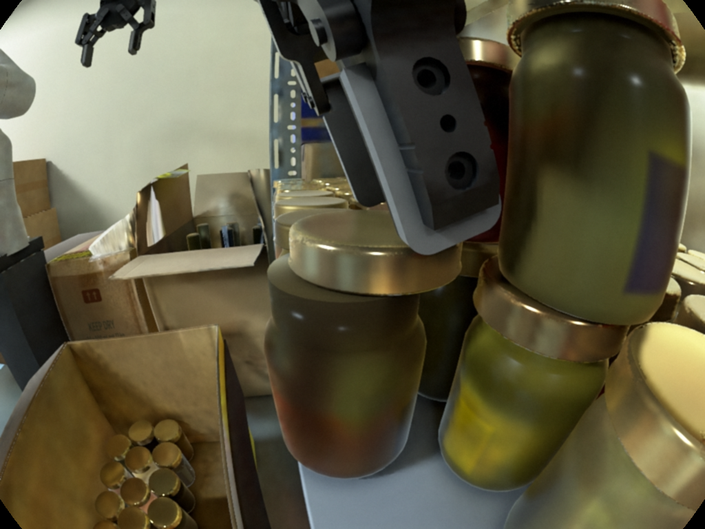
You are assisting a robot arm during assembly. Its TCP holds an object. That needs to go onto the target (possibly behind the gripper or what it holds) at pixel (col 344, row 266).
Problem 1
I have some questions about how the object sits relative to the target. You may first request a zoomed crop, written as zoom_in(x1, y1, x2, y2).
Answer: zoom_in(200, 100, 570, 470)
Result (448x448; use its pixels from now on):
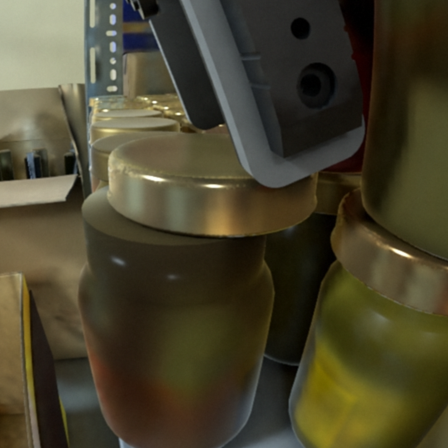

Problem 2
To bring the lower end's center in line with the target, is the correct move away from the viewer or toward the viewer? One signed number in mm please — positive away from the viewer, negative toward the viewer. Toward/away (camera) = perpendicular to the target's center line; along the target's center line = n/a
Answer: -5.9

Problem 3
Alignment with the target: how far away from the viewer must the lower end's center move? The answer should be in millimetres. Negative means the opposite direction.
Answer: -5.9

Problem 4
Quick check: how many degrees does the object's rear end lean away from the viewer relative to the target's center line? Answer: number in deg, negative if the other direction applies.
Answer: 0.2

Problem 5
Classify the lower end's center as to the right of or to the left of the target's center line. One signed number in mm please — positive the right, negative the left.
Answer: 8.7

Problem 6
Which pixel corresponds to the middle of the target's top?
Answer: (175,201)

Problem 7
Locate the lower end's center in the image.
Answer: (212,191)

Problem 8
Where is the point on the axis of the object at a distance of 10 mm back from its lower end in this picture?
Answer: (213,152)

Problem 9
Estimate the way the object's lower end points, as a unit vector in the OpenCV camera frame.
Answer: [-0.01, 0.94, 0.35]

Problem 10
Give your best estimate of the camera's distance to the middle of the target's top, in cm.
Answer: 8.2 cm

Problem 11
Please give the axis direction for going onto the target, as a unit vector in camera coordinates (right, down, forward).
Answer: [-0.01, 0.94, 0.35]

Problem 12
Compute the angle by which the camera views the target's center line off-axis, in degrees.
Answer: 69.2

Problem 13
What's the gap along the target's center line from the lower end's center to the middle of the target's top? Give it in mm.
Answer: 0.4 mm

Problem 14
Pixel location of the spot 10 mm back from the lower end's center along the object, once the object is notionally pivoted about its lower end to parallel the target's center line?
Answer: (213,152)

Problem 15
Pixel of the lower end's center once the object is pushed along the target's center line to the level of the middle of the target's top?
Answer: (212,193)
